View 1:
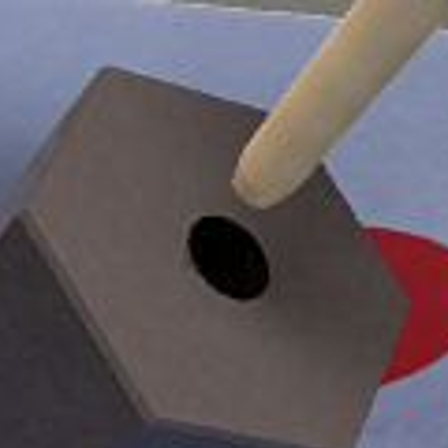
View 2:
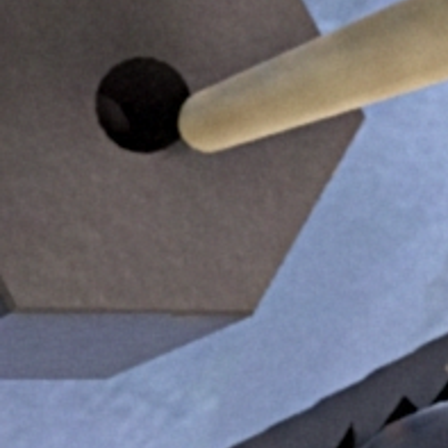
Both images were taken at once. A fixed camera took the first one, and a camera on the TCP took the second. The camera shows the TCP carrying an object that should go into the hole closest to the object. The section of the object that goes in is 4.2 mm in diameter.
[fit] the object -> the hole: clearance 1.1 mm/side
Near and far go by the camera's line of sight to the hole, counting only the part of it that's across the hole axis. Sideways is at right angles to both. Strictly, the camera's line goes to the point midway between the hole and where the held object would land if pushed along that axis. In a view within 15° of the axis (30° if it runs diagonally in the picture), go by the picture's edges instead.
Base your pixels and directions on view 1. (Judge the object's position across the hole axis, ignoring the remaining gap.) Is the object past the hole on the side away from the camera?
No
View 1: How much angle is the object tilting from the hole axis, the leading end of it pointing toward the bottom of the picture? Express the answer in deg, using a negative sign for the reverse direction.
5
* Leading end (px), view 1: x=253, y=189
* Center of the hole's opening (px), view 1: x=229, y=258
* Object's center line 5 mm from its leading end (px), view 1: x=309, y=121
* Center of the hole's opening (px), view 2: x=144, y=105
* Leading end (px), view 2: x=201, y=124
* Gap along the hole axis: 5.6 mm
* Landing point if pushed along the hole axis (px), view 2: x=166, y=142
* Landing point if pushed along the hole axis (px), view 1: x=192, y=250
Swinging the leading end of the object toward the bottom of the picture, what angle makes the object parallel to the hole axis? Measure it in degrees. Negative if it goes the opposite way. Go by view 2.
3
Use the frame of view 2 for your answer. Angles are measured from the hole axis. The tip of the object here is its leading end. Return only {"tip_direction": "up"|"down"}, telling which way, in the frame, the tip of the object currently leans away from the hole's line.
{"tip_direction": "up"}
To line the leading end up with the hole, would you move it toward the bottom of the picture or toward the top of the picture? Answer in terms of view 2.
Up
